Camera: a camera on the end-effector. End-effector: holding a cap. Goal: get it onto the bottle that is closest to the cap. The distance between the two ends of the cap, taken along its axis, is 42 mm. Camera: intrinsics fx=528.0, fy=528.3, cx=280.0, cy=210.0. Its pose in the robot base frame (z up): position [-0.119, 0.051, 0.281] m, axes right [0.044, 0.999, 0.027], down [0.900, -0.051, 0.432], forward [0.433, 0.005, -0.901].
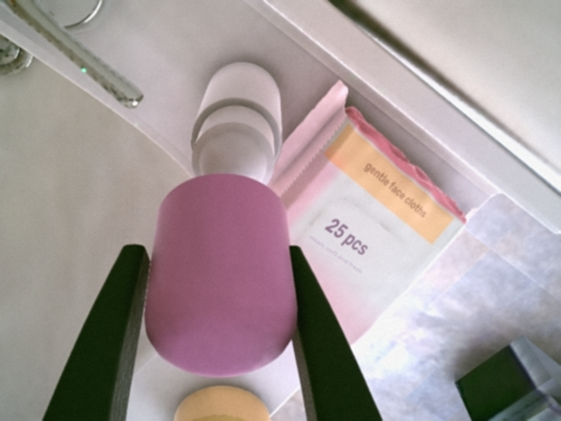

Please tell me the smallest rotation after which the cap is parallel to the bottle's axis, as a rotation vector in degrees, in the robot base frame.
[2, -17, 0]
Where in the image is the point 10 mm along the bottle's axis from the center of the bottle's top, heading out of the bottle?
(229, 184)
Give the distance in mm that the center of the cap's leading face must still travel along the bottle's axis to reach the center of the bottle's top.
38 mm
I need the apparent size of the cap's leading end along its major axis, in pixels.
131 px
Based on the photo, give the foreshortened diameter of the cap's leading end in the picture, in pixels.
95 px
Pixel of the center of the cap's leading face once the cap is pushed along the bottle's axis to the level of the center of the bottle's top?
(230, 174)
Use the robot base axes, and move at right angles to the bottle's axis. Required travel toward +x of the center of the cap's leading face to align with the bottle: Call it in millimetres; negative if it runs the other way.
0
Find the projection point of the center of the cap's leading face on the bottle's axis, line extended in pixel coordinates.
(224, 223)
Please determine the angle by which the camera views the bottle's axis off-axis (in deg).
21.9°
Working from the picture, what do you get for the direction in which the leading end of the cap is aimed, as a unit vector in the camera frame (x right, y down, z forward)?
[-0.07, -0.67, 0.74]
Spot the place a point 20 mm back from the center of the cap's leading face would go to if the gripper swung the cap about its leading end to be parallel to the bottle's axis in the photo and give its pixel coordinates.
(217, 260)
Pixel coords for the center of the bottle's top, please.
(231, 173)
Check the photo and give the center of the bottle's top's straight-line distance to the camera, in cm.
18.5 cm
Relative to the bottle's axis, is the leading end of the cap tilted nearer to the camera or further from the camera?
nearer
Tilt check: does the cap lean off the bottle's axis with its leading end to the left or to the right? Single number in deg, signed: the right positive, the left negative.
-5.7
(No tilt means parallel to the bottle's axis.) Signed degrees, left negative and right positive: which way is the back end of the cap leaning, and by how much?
+5.7°
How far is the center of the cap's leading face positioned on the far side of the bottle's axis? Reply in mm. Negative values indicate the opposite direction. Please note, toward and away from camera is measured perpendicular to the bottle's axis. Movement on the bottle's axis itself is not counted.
0
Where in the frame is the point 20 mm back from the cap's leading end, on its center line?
(222, 277)
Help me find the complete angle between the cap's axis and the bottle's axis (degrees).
16.7°
